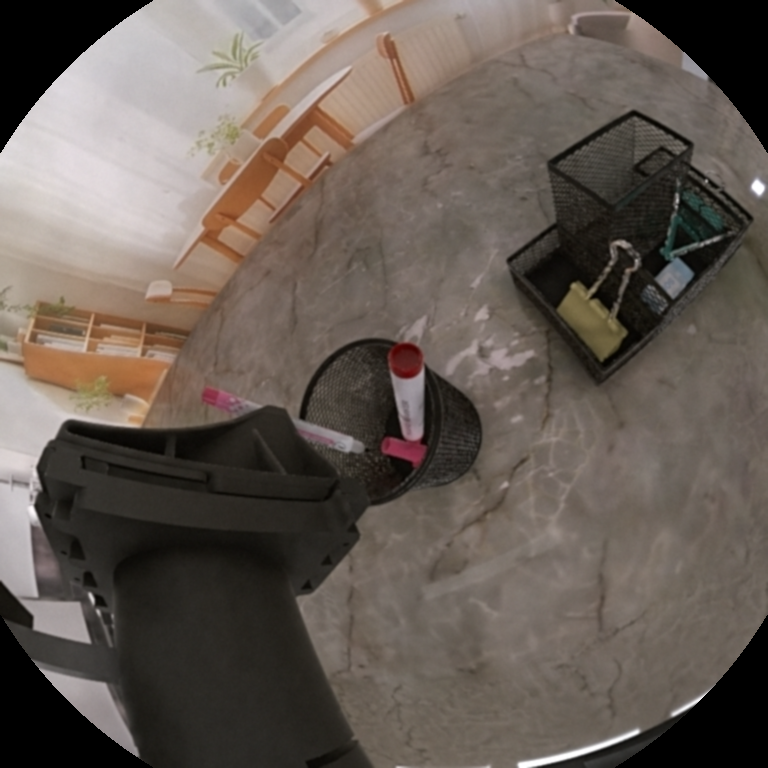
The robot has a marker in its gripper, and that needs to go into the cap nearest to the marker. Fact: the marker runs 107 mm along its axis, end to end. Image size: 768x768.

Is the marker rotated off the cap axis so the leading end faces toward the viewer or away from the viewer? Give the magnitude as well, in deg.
2 degrees toward
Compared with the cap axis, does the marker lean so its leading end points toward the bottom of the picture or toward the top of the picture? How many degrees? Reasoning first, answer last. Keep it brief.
Leading end at x=370, y=451
50 mm back along its center line: x=296, y=427
If it were straight, that would be at x=296, y=429
The difference has a component of 1.9 px toward the top of the picture
At about 1.73 px/mm, that's 1.9 / 1.73 = 1.1 mm
Its tail end leans asin(1.1 / 50) = 1° that way, so its leading end points toward the bottom of the picture
Final answer: 1 degree down
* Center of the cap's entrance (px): x=385, y=444
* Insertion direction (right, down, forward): [0.84, 0.33, 0.44]
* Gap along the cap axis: 9.4 mm
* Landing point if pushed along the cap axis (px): x=383, y=454
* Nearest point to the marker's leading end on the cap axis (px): x=373, y=441
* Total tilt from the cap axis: 2 degrees
